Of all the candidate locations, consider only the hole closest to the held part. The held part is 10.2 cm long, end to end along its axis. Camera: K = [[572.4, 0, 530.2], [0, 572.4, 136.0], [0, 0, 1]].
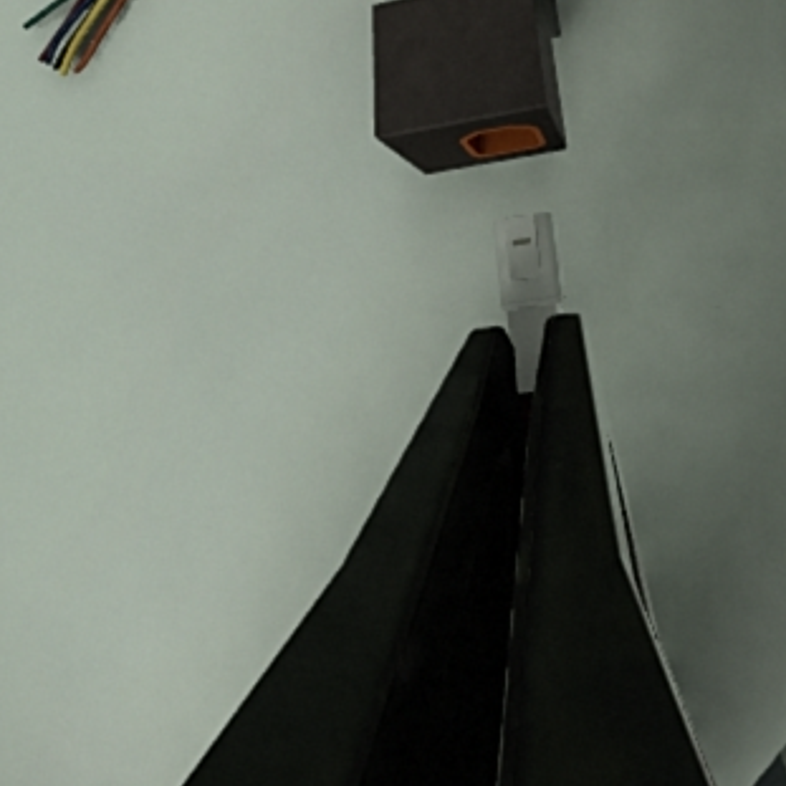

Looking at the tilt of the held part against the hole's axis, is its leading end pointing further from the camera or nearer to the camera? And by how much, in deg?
nearer, 1°
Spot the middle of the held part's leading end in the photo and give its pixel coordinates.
(525, 220)
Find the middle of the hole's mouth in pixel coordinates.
(503, 142)
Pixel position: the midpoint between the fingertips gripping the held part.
(533, 340)
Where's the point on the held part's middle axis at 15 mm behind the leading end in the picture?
(535, 313)
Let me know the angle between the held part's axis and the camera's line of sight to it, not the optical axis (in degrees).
78°
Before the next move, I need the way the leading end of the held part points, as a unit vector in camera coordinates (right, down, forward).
[-0.11, -0.93, 0.34]
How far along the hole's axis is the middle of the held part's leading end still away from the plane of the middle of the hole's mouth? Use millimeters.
14.3 mm
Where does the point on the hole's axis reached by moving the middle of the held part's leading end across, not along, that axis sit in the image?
(512, 221)
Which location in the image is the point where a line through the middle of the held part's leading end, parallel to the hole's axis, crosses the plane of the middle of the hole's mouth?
(516, 140)
